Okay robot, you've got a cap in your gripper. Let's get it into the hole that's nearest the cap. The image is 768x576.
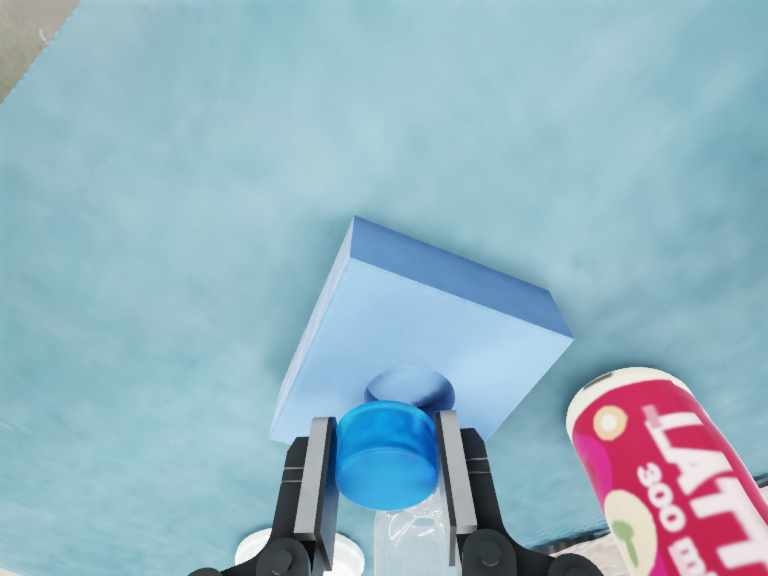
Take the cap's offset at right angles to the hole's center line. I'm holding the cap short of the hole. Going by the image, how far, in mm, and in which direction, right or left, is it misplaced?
8.5 mm, left

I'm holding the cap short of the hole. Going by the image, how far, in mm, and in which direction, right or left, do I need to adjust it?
8.5 mm, right

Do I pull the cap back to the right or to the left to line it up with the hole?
right

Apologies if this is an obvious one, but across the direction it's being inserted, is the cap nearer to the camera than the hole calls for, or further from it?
nearer

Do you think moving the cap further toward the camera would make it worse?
Yes

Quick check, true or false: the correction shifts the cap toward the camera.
False
